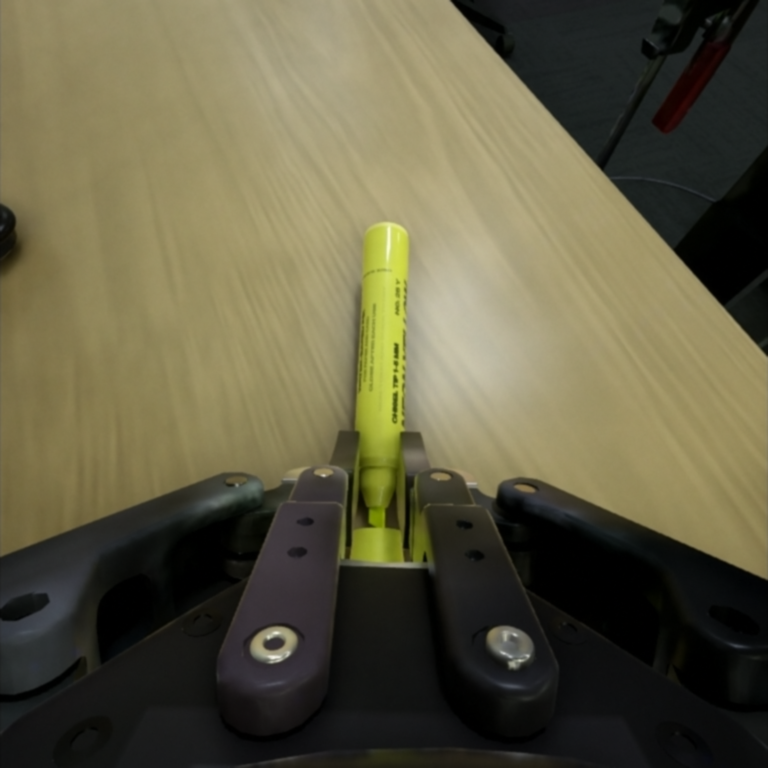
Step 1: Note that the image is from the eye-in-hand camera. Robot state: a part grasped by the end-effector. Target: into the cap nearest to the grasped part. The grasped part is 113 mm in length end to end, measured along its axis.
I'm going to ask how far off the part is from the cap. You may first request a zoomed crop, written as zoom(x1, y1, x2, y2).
zoom(300, 450, 440, 590)
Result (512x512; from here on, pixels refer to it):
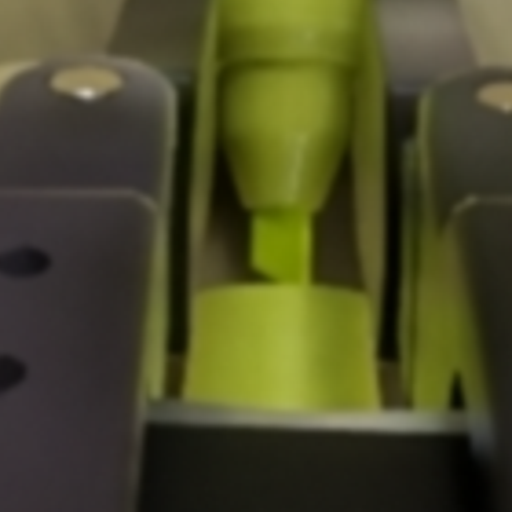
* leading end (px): (289, 297)
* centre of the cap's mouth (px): (282, 299)
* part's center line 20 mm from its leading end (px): (297, 66)
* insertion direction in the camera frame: [-0.01, 0.89, -0.45]
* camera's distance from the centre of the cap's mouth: 14.7 cm

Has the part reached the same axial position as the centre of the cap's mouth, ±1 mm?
yes
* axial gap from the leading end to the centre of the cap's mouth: 0.8 mm
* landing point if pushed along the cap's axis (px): (289, 307)
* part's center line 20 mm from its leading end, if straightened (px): (292, 72)

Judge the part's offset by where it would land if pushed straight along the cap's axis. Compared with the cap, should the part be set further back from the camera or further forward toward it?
Further forward

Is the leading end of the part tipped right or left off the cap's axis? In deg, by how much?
left, 1°

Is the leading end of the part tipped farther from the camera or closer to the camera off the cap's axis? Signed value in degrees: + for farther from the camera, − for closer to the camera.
7

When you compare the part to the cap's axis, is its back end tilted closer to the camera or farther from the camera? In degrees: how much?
closer, 7°
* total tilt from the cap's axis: 7°
